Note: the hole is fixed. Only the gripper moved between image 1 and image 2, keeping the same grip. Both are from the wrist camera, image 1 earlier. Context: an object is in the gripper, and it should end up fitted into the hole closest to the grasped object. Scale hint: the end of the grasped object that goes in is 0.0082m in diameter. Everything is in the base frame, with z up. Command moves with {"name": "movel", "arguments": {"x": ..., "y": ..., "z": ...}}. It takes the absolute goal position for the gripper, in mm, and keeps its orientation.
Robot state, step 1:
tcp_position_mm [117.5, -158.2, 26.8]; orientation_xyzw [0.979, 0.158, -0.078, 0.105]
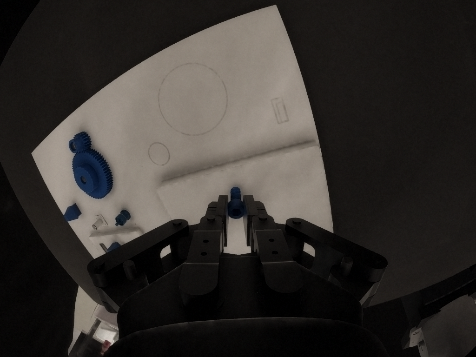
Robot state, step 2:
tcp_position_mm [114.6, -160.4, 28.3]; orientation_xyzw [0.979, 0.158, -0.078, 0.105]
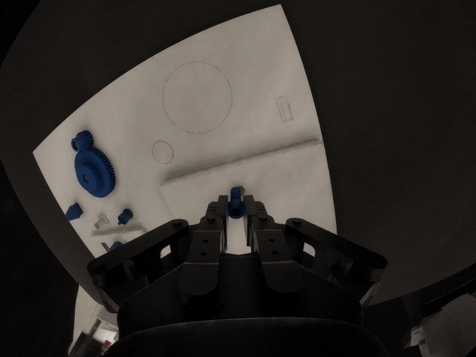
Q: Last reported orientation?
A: [0.979, 0.158, -0.078, 0.105]

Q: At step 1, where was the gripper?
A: [117.5, -158.2, 26.8]

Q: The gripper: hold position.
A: {"name": "movel", "arguments": {"x": 114.6, "y": -160.4, "z": 28.3}}
